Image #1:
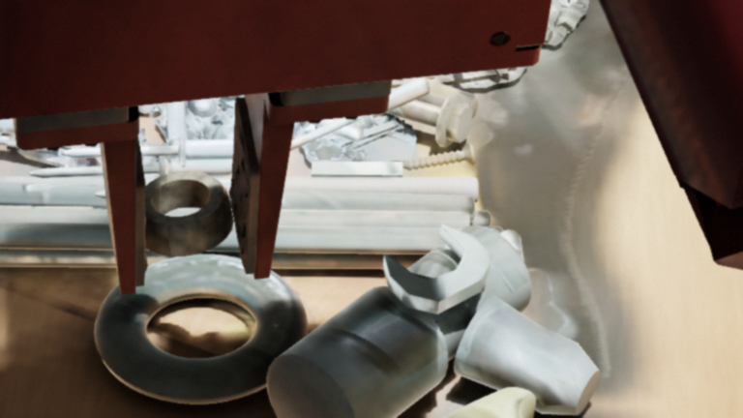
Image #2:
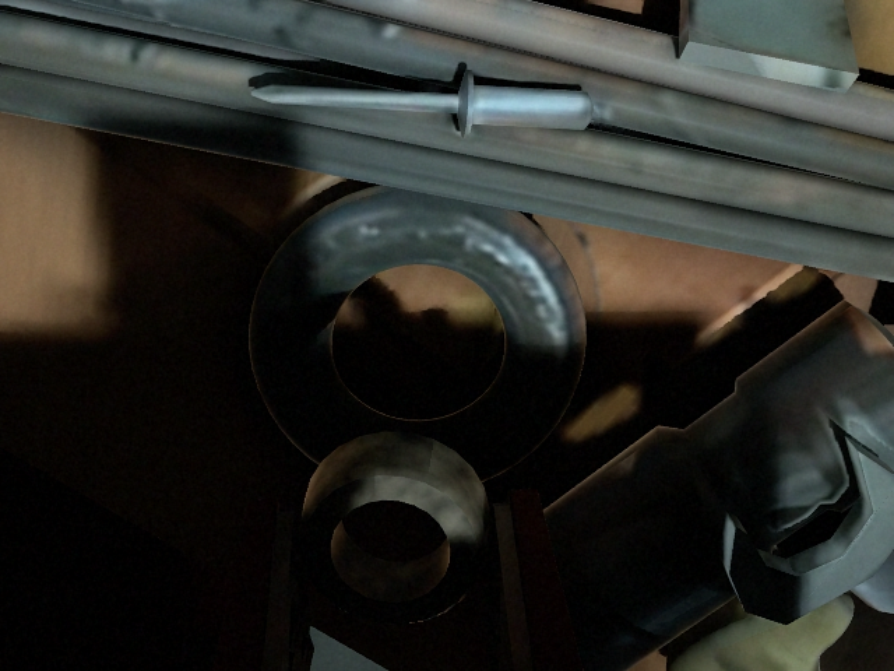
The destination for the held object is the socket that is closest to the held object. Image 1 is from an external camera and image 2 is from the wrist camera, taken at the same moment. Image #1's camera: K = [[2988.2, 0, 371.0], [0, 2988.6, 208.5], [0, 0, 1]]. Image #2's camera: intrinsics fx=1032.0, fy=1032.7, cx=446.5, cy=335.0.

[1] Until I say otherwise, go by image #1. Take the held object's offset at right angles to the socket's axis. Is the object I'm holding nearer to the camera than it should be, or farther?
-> It's nearer than it should be.
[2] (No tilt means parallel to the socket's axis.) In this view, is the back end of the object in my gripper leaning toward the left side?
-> Yes
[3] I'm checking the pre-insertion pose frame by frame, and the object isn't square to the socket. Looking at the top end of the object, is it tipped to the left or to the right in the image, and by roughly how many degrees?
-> To the left, about 5°
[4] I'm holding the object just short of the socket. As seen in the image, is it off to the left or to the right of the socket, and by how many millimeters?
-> To the left, 2.6 mm
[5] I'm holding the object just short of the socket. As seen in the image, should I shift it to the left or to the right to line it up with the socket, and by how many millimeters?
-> To the right, 2.6 mm
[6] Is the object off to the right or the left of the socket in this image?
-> The left
